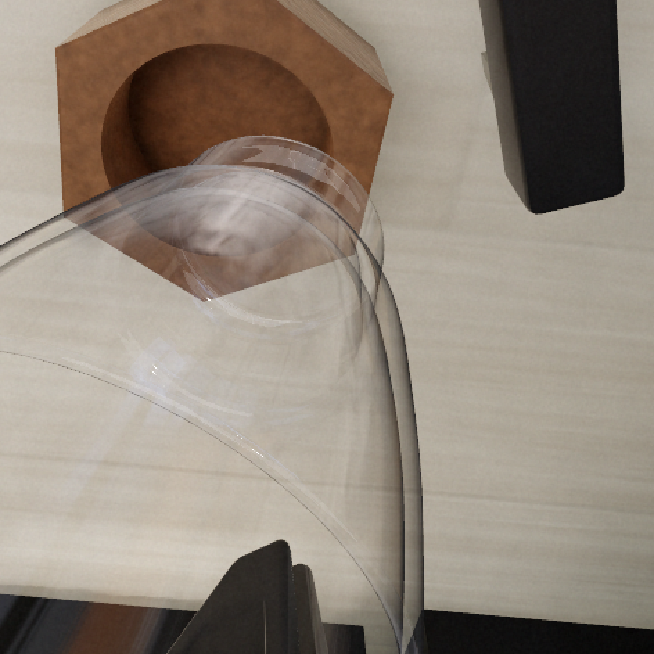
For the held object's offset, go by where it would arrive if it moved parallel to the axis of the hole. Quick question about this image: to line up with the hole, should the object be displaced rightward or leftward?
It should be displaced leftward.
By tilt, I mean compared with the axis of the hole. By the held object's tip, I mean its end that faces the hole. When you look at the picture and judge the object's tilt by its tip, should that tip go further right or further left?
The tip should go further left.
